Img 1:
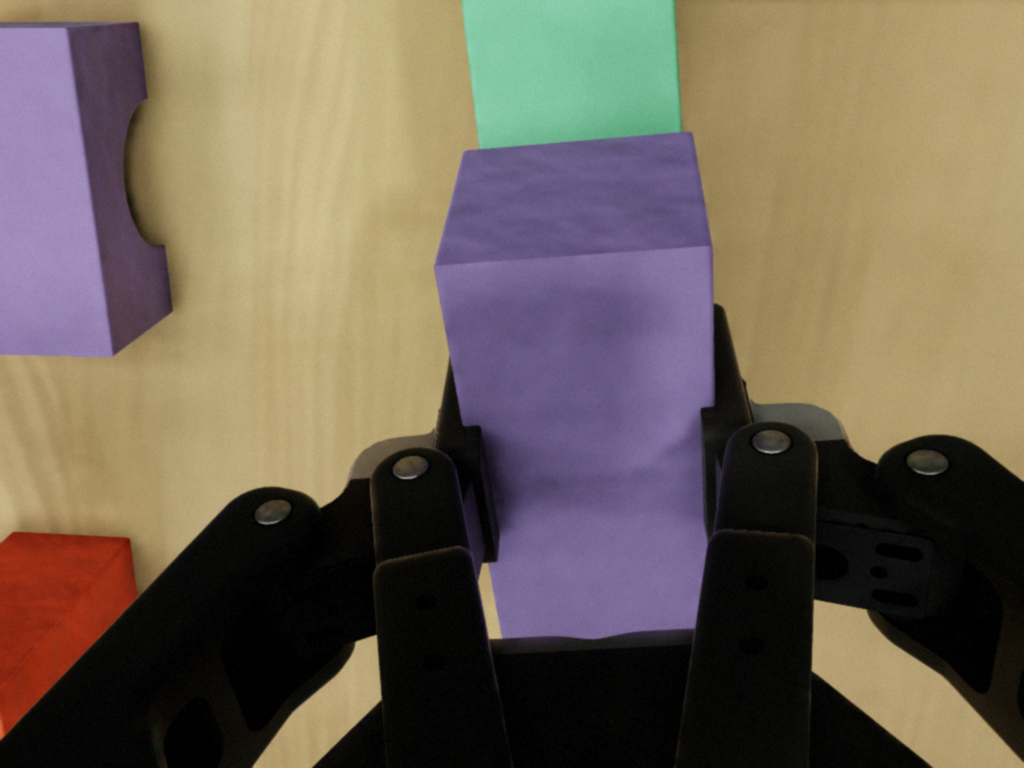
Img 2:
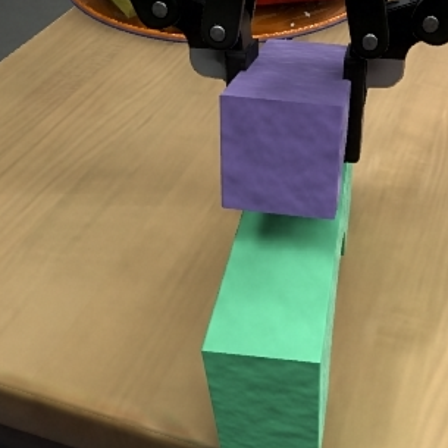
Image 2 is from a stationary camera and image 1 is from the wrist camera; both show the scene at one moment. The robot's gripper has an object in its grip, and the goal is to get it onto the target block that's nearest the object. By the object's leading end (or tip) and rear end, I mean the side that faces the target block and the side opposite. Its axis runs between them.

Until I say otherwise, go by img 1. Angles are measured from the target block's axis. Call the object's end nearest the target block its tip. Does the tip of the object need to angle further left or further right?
Further right

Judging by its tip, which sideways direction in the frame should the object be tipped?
Right

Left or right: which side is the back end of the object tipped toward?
Right

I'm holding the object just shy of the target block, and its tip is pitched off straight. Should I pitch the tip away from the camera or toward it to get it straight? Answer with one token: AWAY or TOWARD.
AWAY

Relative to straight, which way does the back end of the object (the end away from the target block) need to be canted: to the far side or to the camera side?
Camera side

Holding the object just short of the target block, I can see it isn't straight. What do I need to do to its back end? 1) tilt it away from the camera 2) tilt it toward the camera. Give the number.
2
